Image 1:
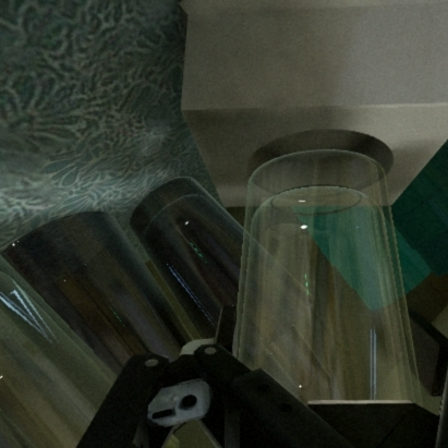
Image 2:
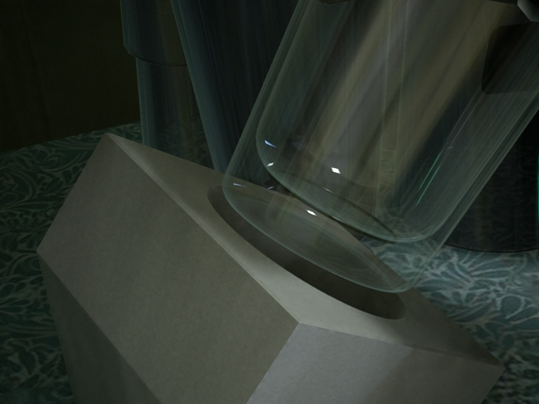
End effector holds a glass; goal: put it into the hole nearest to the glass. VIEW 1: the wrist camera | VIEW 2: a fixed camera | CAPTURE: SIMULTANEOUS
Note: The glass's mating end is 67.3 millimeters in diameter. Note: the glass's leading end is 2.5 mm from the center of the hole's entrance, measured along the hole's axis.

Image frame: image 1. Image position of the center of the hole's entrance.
(317, 170)

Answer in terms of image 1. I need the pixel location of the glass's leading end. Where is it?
(314, 176)

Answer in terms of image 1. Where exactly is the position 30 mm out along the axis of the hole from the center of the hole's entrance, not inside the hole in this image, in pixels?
(318, 230)

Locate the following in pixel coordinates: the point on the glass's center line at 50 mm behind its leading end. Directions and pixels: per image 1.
(317, 280)

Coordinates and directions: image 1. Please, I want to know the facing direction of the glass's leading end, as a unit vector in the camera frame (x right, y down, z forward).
[-0.01, -0.99, 0.15]

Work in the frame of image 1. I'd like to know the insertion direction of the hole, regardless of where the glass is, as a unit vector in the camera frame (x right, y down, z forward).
[0.02, -0.98, 0.21]

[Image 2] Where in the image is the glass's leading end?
(312, 241)

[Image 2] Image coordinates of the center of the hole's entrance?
(307, 250)

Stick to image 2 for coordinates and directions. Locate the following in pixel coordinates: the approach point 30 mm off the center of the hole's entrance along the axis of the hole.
(362, 164)

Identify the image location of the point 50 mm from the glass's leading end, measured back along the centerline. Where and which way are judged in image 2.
(395, 91)

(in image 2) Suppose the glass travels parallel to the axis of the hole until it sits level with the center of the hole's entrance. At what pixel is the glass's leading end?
(308, 249)

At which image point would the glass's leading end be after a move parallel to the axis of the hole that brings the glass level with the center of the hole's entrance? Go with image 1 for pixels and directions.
(314, 172)

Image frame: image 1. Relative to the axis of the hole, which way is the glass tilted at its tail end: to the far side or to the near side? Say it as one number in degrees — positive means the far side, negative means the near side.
3.8

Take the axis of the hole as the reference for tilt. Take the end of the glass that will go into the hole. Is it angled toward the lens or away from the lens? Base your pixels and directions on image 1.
Toward the lens

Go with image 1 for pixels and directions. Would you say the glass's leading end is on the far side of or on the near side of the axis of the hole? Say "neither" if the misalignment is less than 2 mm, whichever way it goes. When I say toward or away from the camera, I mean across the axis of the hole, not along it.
neither

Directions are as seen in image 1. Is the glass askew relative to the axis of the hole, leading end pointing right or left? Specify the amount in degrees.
Left, 0.8°

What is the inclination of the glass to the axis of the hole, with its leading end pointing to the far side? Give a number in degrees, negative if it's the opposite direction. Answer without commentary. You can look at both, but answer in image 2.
-1.3
